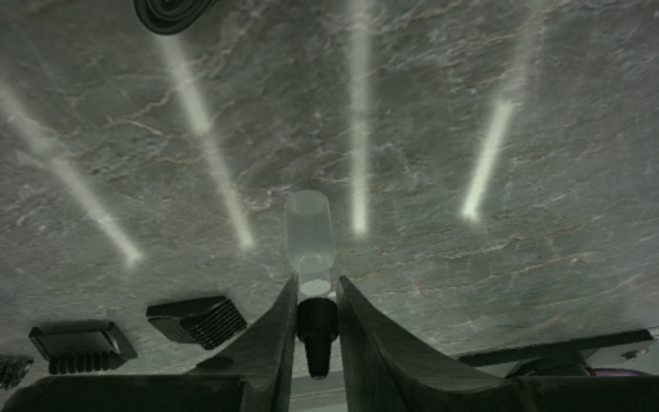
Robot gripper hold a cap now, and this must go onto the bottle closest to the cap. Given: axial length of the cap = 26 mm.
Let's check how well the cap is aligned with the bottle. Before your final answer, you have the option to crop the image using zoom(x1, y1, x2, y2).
zoom(220, 210, 400, 390)
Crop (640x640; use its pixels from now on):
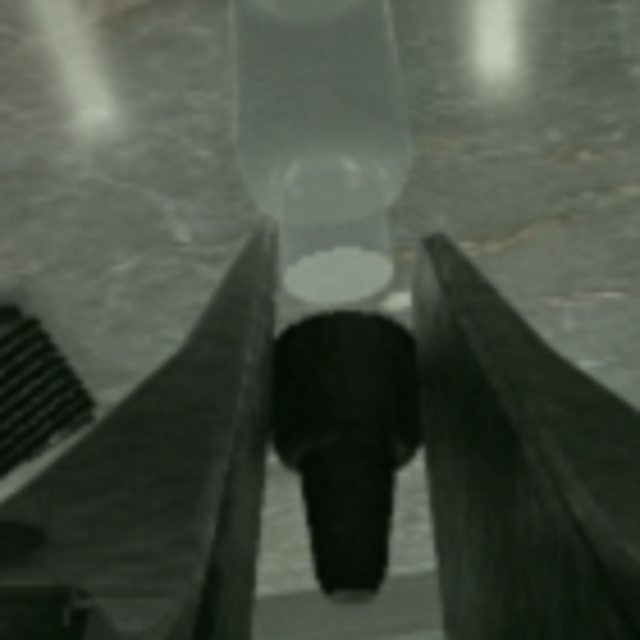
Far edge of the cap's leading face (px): (347, 377)
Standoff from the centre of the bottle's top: 5.4 mm
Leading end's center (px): (344, 344)
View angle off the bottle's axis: 61 degrees
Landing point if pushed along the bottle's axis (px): (339, 298)

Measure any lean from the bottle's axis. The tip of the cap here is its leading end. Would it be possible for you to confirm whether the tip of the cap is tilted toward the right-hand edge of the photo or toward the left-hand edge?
It is tilted toward the right-hand edge.

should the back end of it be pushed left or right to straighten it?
right
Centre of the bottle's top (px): (338, 276)

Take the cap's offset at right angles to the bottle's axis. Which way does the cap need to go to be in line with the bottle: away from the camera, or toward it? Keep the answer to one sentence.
It needs to go toward the camera.

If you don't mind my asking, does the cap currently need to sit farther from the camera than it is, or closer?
closer
